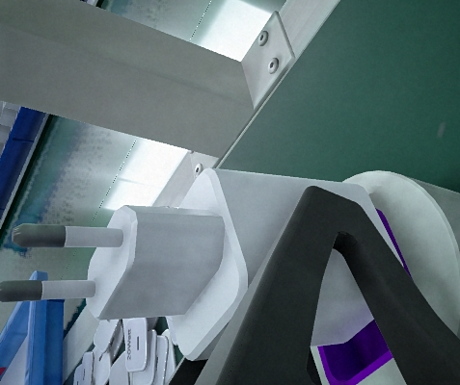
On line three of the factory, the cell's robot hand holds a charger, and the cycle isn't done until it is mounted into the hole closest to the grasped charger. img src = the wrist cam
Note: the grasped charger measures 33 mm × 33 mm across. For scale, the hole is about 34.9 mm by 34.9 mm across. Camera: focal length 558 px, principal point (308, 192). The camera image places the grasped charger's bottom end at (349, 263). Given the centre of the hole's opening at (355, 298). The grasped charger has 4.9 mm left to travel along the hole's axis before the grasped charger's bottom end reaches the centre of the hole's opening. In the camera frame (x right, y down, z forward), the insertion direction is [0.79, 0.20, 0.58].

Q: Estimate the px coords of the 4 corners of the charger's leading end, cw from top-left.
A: (360, 174), (416, 285), (337, 351), (297, 246)
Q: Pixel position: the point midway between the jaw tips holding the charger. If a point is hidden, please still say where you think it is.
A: (294, 240)
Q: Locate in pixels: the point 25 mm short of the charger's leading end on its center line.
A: (268, 263)
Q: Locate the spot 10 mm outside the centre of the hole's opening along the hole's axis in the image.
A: (325, 294)
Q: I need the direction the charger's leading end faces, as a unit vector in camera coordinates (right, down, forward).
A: [0.80, 0.07, 0.60]
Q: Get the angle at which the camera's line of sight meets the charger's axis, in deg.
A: 49
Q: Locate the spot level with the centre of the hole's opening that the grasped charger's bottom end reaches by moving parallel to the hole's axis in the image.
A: (363, 265)
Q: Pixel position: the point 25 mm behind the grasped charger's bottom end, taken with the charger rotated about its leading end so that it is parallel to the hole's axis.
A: (269, 250)
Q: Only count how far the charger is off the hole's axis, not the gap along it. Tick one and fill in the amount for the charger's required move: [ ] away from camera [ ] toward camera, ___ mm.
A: Away from camera, 1.5 mm
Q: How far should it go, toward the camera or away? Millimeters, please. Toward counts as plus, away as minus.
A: -1.5 mm
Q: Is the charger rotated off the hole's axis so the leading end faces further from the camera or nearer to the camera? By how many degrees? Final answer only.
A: 1° further
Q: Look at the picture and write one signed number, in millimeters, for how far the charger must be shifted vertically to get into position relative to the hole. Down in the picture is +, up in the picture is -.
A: +8.7 mm
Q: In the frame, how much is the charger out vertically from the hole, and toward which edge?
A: 8.7 mm, toward the top edge
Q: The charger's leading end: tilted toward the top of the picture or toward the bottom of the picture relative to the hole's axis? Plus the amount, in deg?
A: 7° up
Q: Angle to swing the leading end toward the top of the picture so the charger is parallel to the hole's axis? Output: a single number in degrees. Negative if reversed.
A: -7
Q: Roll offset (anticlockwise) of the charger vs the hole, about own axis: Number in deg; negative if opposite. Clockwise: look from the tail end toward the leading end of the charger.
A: -1
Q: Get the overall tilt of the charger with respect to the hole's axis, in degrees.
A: 7
